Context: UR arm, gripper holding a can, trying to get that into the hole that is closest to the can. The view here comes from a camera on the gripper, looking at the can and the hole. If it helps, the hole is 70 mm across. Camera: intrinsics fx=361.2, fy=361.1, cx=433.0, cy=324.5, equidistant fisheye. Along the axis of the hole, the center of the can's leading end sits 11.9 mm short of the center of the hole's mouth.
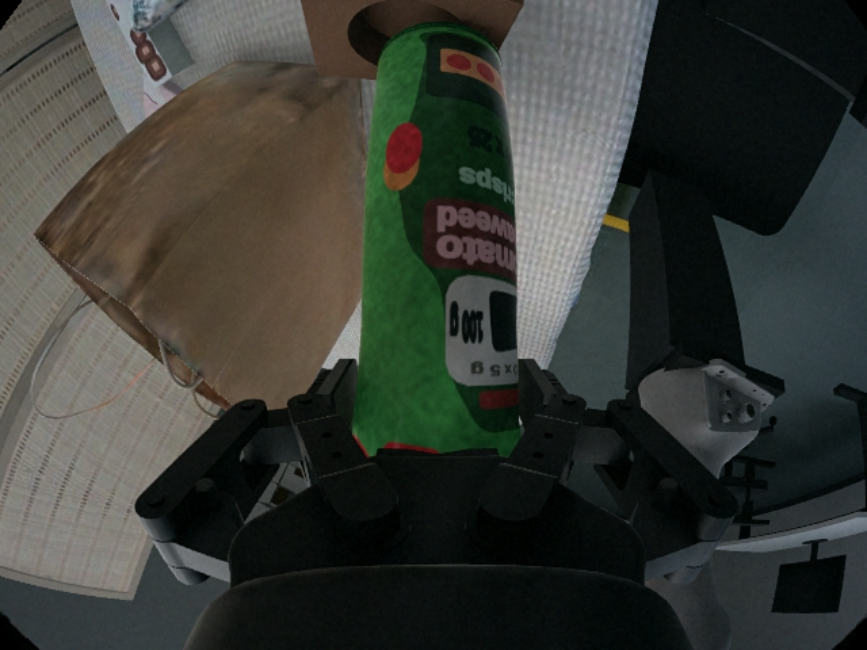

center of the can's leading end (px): (440, 65)
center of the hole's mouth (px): (409, 41)
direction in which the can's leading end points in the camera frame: [0.01, -0.99, 0.11]
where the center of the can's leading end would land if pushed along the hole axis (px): (442, 50)

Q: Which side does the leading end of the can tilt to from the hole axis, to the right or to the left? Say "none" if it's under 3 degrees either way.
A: left

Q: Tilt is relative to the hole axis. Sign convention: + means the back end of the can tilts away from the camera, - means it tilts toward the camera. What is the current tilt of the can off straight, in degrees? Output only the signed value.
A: -10
